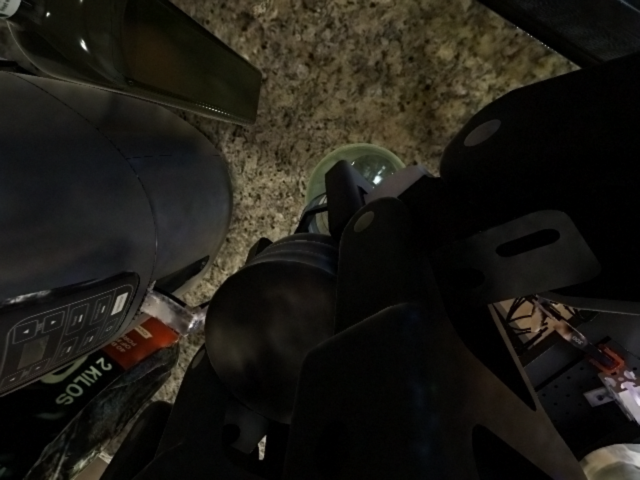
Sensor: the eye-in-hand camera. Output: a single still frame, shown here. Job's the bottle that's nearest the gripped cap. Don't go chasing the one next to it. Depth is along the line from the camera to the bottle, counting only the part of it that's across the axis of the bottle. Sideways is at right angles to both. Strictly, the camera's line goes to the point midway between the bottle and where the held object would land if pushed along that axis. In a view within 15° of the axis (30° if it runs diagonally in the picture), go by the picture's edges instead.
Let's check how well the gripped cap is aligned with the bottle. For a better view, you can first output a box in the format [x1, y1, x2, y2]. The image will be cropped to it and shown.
[180, 150, 430, 400]
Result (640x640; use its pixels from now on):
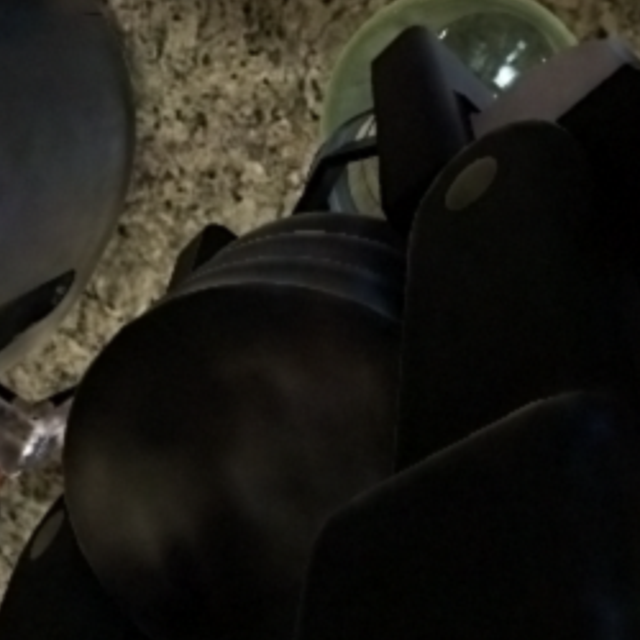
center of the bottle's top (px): (381, 237)
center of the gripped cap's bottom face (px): (344, 380)
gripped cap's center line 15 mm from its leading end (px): (291, 488)
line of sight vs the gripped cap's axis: 30°
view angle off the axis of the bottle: 18°

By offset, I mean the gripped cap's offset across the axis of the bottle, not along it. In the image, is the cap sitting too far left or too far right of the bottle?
Right

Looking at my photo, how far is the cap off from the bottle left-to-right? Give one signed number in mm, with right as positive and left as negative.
+4.1 mm

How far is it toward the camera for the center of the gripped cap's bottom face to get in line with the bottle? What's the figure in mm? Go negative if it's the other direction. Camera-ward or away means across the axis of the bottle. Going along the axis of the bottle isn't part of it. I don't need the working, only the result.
1.7

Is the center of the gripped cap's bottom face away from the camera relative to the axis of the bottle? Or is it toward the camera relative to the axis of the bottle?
away
